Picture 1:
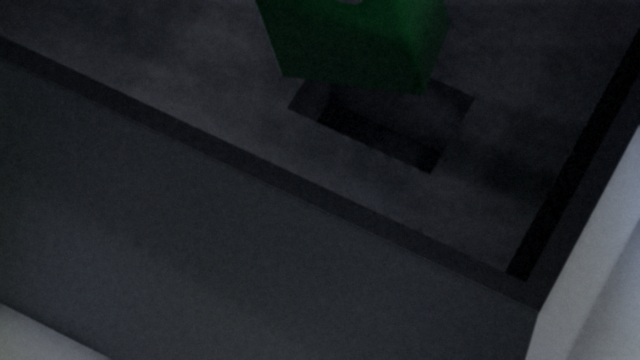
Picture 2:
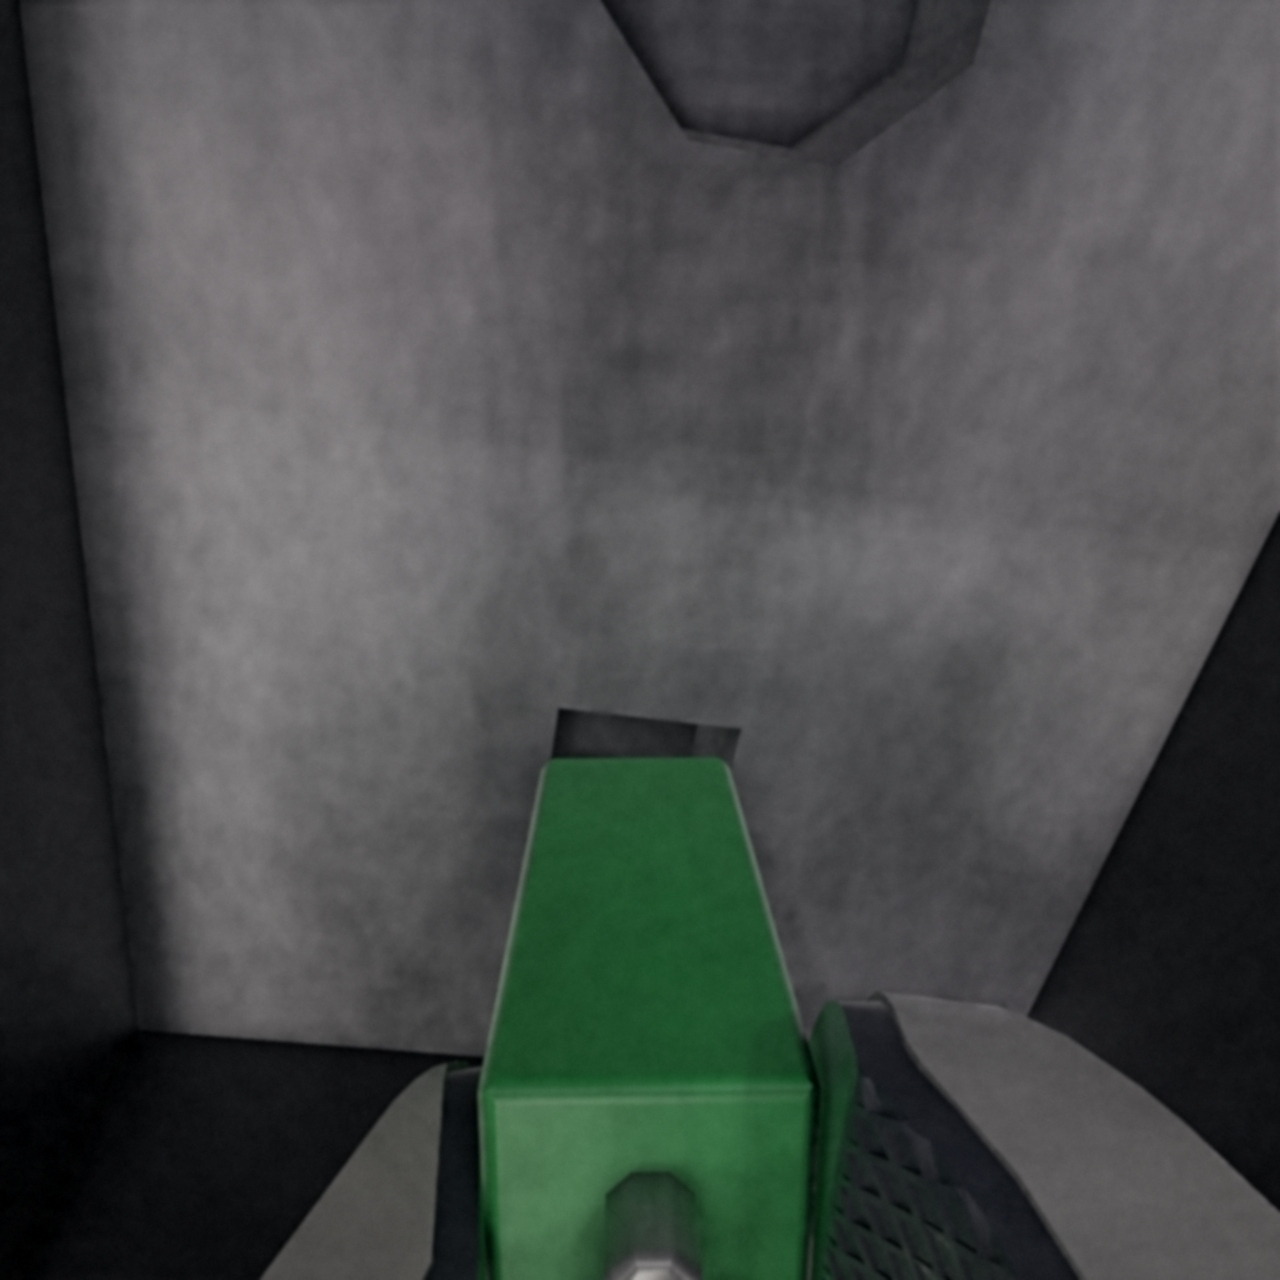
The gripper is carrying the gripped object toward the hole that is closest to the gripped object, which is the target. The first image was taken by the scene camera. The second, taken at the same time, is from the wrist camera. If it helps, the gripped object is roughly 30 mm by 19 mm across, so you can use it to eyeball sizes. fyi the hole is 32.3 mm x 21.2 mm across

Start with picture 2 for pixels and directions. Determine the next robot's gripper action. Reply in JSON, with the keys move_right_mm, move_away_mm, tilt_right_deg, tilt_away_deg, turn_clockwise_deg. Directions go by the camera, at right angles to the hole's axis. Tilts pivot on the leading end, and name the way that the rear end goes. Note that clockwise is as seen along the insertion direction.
{"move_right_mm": -0.5, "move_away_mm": 4.4, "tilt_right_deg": 0, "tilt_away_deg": 15, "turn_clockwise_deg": 9}
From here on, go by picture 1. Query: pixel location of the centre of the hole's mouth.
[381, 103]
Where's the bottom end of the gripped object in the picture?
[366, 51]
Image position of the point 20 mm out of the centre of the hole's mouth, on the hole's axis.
[388, 44]
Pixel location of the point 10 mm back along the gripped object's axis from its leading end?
[356, 18]
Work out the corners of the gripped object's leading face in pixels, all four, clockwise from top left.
[311, 5], [453, 23], [424, 100], [279, 79]
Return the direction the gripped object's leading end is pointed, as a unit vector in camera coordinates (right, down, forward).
[0.21, 0.58, 0.79]
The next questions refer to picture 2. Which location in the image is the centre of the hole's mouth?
[628, 828]
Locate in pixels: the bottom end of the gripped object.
[635, 887]
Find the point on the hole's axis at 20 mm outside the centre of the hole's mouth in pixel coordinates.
[633, 954]
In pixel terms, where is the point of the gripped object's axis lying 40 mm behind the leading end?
[645, 1177]
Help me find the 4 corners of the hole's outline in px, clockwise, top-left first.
[556, 706], [742, 728], [690, 933], [526, 917]
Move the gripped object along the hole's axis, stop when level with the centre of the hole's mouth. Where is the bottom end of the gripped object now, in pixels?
[631, 799]
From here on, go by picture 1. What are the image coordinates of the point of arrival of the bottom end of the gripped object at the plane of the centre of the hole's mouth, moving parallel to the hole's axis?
[361, 95]
